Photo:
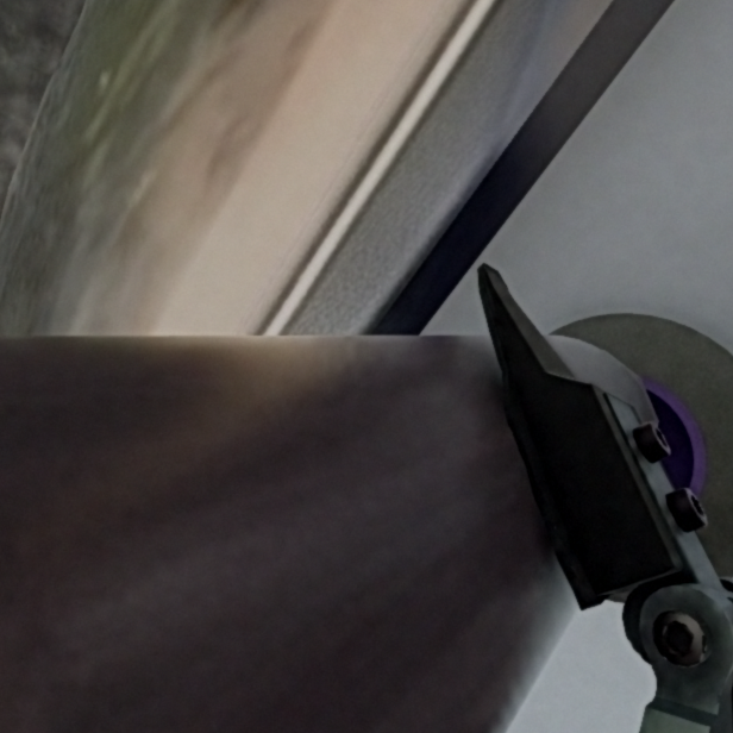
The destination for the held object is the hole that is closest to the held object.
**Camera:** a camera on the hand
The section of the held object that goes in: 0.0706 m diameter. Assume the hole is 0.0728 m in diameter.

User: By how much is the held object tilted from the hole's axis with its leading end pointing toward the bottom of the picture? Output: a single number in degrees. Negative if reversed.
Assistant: -8

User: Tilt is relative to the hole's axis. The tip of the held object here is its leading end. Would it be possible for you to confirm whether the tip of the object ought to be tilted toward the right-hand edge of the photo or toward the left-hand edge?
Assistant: It ought to be tilted toward the right-hand edge.

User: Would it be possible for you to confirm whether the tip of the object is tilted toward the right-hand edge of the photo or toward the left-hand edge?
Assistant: It is tilted toward the left-hand edge.

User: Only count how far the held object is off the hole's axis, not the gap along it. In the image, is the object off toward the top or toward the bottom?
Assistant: Top

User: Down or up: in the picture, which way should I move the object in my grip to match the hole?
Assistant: down

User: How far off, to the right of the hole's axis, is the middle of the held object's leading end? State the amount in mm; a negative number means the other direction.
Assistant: 2.2

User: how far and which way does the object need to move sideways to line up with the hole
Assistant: 2.2 mm left

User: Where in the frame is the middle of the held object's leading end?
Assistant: (570, 424)

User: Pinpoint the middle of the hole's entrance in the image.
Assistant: (612, 454)

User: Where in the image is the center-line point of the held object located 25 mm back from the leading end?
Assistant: (551, 434)

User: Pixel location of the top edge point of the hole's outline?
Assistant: (609, 381)

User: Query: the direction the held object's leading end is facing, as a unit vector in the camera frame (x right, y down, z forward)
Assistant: [0.52, -0.05, 0.85]

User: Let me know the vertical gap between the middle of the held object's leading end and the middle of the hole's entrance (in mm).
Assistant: 67.8 mm

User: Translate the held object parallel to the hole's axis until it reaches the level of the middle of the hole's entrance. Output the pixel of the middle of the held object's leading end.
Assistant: (615, 423)
